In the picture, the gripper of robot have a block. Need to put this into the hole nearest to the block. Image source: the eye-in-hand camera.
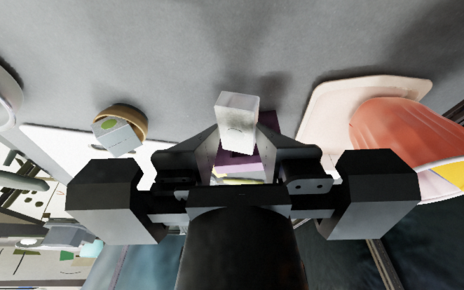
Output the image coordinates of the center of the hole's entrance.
[246, 147]
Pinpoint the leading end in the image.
[239, 145]
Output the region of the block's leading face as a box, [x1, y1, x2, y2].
[222, 135, 255, 155]
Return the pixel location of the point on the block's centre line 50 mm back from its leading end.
[238, 116]
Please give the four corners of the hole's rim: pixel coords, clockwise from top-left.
[230, 141], [261, 137], [263, 154], [229, 157]
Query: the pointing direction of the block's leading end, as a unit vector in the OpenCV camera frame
[0.04, 0.59, 0.80]
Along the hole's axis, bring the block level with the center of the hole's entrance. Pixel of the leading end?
[240, 150]
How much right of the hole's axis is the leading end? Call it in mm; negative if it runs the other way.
-7.2
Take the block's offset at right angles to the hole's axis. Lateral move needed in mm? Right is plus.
7.2 mm
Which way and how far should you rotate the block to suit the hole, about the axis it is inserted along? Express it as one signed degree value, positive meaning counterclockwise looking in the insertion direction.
+16°
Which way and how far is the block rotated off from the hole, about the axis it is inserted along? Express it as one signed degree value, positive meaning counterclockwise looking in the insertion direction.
-16°
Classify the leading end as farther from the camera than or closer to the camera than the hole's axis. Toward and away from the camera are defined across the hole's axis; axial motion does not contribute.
Closer
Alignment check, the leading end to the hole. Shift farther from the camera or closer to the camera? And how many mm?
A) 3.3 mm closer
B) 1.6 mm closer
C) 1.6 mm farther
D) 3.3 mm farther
D
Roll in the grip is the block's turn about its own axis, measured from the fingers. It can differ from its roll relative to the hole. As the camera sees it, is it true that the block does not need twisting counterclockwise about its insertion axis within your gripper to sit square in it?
No
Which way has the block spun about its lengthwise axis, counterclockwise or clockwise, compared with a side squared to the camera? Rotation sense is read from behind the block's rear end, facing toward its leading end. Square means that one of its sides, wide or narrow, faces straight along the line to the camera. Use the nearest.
Clockwise
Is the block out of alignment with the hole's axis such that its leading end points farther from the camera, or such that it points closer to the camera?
Farther
